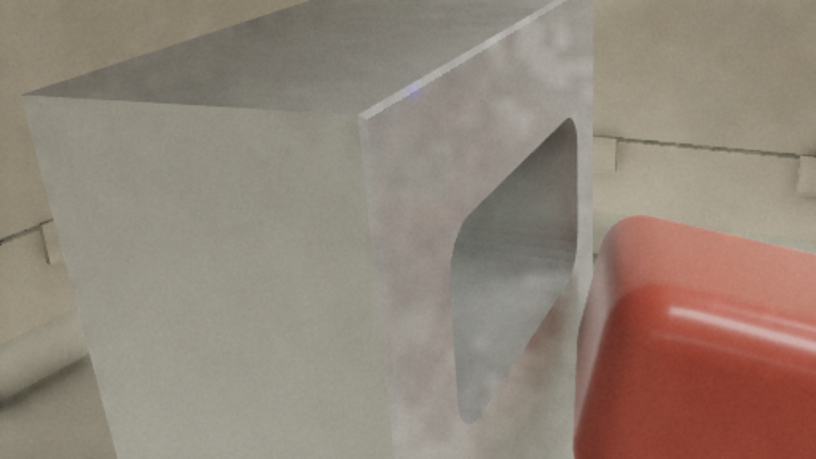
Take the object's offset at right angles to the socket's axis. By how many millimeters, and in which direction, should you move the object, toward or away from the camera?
4 mm toward the camera
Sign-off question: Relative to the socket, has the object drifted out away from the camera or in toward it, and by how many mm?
Out away from the camera, 4 mm
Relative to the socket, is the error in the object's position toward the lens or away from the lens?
Away from the lens
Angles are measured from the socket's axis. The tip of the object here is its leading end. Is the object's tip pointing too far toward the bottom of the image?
No
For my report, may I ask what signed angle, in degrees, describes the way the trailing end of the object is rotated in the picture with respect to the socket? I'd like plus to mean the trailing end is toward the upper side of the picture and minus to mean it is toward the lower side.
-5.7°
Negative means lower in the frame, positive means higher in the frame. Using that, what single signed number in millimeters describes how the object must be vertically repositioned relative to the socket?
+11 mm
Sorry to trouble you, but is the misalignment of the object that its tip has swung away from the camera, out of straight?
No
